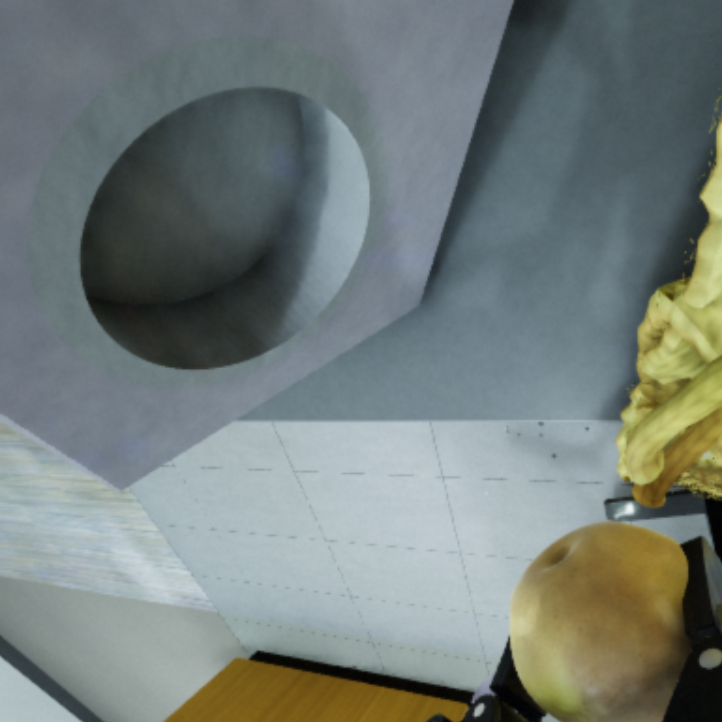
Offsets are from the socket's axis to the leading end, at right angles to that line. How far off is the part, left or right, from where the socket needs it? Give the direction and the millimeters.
1 mm right
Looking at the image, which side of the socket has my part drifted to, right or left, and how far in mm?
Right, 1 mm
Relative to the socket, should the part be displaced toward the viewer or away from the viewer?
Toward the viewer
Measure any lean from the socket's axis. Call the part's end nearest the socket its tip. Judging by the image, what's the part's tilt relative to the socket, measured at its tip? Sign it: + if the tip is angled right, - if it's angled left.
6°
